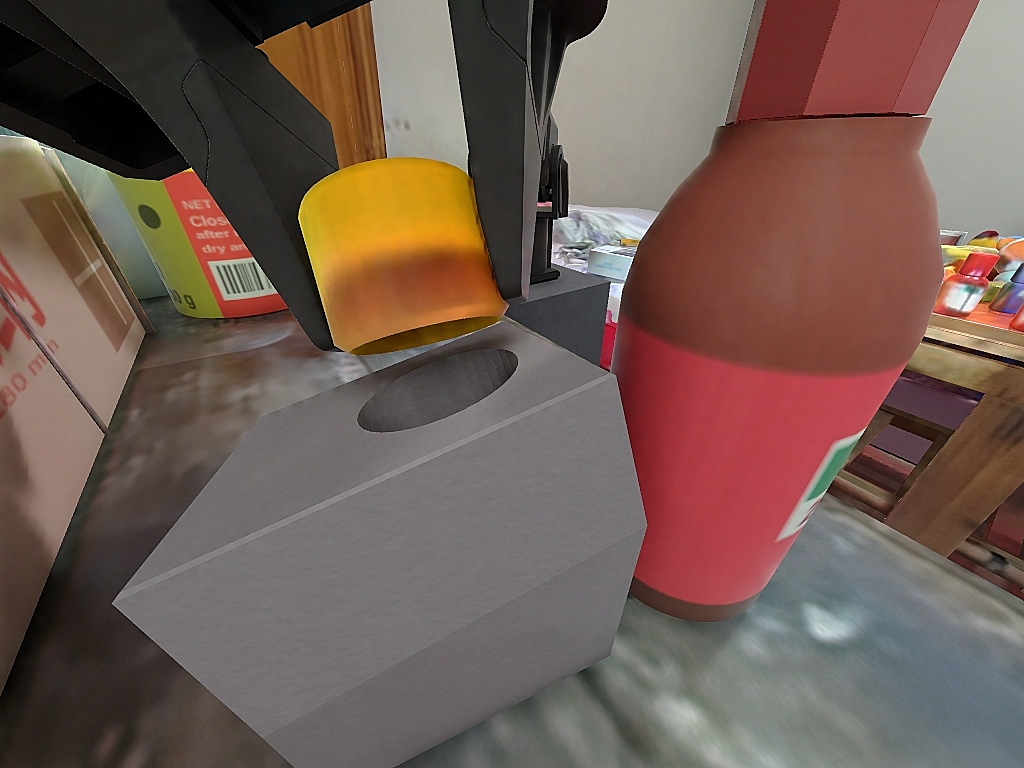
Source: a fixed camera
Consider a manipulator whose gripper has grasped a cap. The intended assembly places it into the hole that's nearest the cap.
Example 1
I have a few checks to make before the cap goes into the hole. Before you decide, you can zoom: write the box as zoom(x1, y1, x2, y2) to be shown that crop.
zoom(270, 100, 700, 530)
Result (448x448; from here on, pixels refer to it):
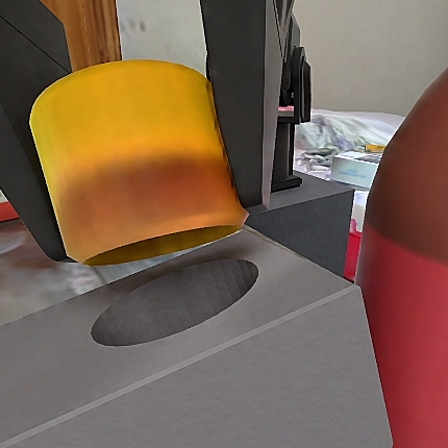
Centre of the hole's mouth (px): (175, 295)
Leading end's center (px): (165, 246)
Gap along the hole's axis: 10.2 mm
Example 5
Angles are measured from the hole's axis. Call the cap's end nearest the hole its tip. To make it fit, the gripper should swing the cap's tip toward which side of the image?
Right
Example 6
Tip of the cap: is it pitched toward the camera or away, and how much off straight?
Toward, 19°
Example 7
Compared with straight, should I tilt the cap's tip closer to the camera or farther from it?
Farther from the camera.
